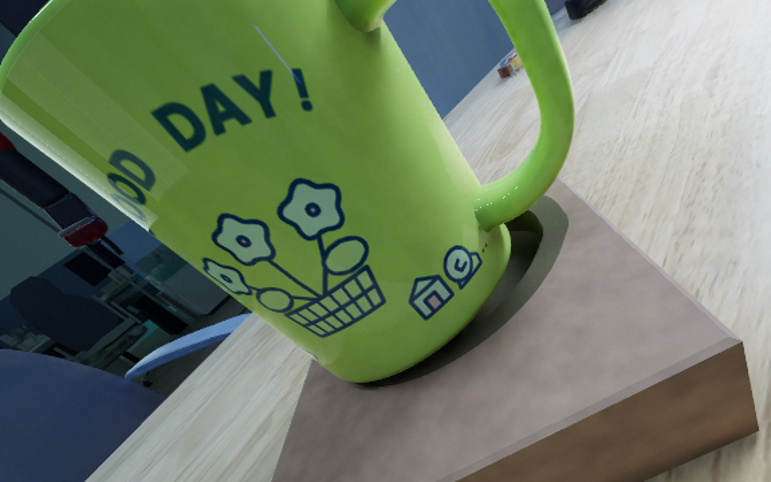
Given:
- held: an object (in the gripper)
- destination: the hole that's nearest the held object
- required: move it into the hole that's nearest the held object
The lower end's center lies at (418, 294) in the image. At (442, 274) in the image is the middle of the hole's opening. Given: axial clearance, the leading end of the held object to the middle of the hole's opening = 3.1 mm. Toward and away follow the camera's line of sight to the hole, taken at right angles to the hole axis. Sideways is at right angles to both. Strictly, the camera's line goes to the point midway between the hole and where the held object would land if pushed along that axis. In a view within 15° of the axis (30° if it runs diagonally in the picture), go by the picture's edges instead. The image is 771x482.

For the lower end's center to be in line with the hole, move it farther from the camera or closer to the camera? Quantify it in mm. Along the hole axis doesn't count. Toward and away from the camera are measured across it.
farther, 7 mm
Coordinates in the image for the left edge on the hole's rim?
(354, 344)
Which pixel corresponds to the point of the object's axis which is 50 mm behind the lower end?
(319, 182)
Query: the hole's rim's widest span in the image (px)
224 px
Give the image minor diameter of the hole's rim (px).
98 px
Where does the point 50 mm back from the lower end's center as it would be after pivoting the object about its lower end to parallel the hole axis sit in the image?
(321, 181)
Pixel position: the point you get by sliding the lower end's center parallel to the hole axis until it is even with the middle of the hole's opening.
(423, 299)
